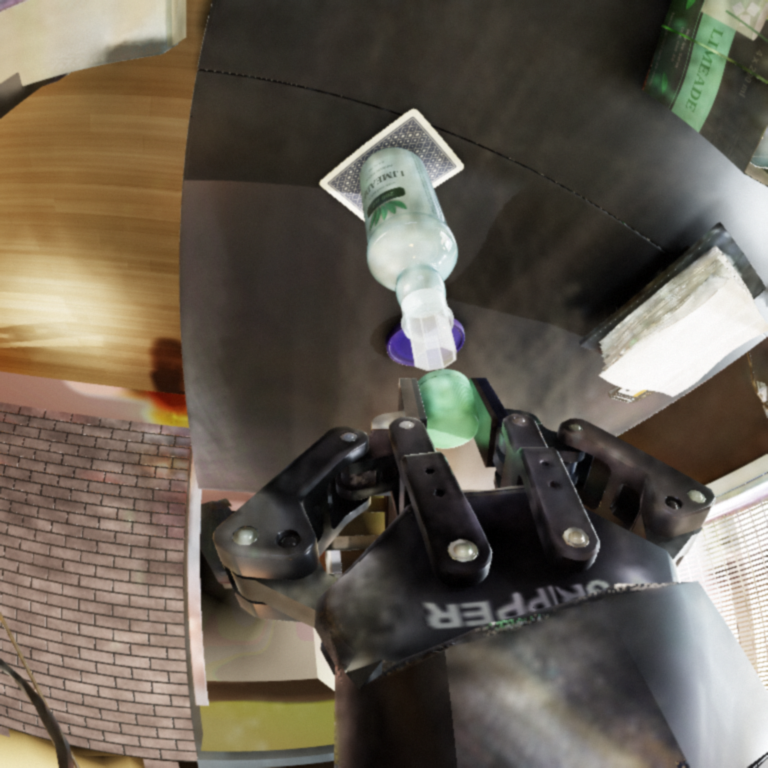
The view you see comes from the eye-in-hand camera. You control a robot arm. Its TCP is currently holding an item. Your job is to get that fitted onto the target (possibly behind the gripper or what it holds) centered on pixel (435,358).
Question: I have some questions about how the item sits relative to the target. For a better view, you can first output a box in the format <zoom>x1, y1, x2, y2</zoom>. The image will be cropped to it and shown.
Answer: <zoom>350, 300, 510, 460</zoom>
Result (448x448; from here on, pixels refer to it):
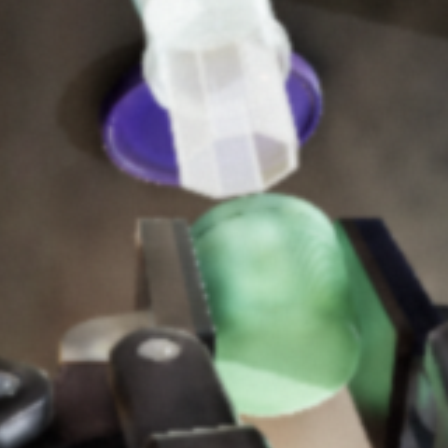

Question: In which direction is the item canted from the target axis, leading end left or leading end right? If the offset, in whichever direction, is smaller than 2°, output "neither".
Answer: neither

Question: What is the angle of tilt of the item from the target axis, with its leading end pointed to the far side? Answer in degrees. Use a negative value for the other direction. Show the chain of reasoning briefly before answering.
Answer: If it were straight, the item would be seen about 63° from end-on
It's seen about 45° from end-on
Its tail end leans 63 - 45 = 18° to the near side, so its leading end points to the far side
=> 18
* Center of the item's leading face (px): (257, 253)
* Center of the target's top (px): (239, 164)
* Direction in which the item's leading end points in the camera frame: [-0.03, -0.68, 0.73]
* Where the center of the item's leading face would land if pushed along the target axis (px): (240, 170)
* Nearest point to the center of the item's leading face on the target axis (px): (256, 247)
